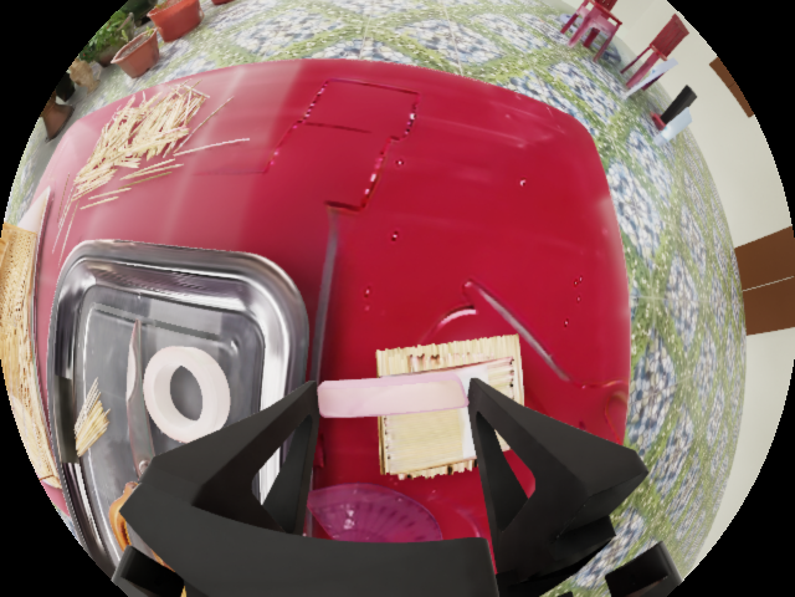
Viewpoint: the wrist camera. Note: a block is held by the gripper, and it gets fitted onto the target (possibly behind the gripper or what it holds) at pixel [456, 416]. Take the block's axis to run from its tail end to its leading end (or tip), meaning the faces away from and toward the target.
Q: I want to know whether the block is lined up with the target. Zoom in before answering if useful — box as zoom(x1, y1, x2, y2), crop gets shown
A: zoom(200, 187, 610, 597)
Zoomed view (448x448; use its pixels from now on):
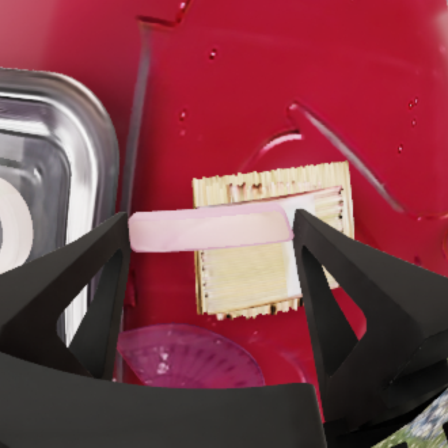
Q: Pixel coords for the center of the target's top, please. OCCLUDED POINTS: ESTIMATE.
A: (279, 251)
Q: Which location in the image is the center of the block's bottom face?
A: (210, 225)
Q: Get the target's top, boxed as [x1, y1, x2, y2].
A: [194, 184, 347, 316]
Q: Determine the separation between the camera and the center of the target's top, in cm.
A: 14.2 cm
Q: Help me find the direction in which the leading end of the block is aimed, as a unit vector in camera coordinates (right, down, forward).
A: [0.01, 0.01, 1.00]
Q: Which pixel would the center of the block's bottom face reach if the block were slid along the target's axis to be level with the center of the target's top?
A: (208, 222)
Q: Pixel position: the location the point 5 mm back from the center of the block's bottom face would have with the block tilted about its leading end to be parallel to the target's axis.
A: (212, 227)
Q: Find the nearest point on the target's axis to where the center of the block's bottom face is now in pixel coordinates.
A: (286, 255)
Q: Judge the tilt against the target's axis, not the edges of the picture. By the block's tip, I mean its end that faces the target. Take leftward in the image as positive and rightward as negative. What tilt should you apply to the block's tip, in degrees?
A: 9°
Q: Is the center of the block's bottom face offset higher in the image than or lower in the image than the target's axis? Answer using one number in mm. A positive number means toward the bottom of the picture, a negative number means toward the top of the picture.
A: -15.2
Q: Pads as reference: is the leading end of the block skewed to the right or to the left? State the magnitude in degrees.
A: 1° right
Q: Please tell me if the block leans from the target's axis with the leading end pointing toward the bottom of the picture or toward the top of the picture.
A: up
